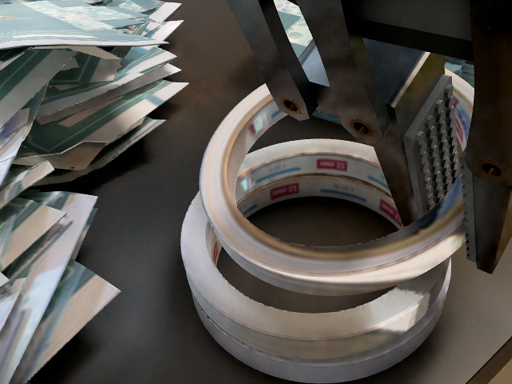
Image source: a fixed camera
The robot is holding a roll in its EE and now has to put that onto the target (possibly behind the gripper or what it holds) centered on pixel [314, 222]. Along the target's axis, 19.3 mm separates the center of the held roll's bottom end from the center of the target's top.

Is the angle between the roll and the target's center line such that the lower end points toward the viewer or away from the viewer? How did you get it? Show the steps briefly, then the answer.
Lower end at (345, 171)
10 mm back along its center line: (341, 150)
If it were straight, that would be at (346, 148)
The difference has a component of 2.2 px toward the viewer
At about 2.0 px/mm, that's 2.2 / 2.0 = 1.1 mm
Its top leans asin(1.1 / 10) = 6° that way, so its lower end points away from the viewer
Final answer: Away
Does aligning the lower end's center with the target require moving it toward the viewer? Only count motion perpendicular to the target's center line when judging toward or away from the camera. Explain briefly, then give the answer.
Lower end at (345, 171), target at (314, 222)
Gap along the axis ≈ 19.3 mm
Pushed straight on, it lands at (343, 211)
Its miss has a component of 11.4 px away from the viewer
Scale that way ≈ 2.05 px/mm
Offset = 11.4 / 2.05 = 5.6 mm
Final answer: Yes
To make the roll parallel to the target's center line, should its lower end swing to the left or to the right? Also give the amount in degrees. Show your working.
Lower end at (345, 171)
10 mm back along its center line: (341, 150)
If it were straight, that would be at (346, 148)
The difference has a component of 5.1 px to the left
At about 3.14 px/mm, that's 5.1 / 3.14 = 1.6 mm
Its top leans asin(1.6 / 10) = 9° that way, so its lower end points to the right
Final answer: Left, 9 degrees
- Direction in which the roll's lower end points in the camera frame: [0.24, 0.63, 0.74]
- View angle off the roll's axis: 42 degrees
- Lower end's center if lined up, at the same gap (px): (314, 182)
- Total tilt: 11 degrees
